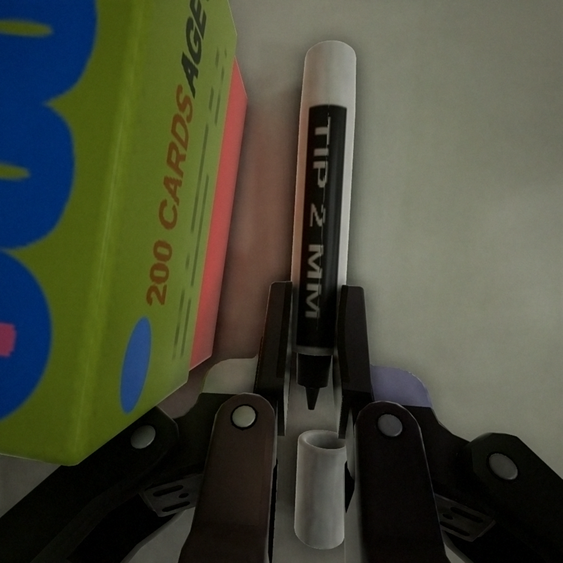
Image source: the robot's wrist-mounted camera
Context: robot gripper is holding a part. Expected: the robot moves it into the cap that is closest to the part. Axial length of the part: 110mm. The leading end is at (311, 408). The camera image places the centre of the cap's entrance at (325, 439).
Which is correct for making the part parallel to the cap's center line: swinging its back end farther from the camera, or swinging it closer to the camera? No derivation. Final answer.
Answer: Farther
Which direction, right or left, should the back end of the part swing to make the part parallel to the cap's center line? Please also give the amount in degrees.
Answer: Right, 0.8°
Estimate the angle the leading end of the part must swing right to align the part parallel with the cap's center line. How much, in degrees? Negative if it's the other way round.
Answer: -0.8
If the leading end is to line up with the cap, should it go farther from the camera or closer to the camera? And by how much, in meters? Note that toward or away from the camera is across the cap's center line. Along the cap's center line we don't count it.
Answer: Closer, 0.0014 m
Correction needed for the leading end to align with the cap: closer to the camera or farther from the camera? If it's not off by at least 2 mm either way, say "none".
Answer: none
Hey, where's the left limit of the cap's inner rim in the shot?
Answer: (305, 436)
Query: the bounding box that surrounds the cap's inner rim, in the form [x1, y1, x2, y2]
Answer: [305, 431, 345, 448]
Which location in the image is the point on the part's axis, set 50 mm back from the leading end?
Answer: (320, 248)
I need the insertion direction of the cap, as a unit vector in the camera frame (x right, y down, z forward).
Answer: [-0.07, 1.00, -0.04]
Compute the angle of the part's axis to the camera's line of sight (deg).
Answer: 70.6°
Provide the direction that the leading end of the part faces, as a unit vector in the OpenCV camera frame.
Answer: [-0.05, 1.00, 0.00]
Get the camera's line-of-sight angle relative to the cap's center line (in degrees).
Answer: 68.8°
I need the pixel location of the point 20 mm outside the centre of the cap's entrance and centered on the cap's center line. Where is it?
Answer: (329, 373)
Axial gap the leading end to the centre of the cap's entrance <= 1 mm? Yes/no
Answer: No
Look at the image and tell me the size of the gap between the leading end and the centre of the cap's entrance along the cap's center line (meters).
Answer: 0.0082 m
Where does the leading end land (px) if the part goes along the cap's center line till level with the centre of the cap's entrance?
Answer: (309, 435)
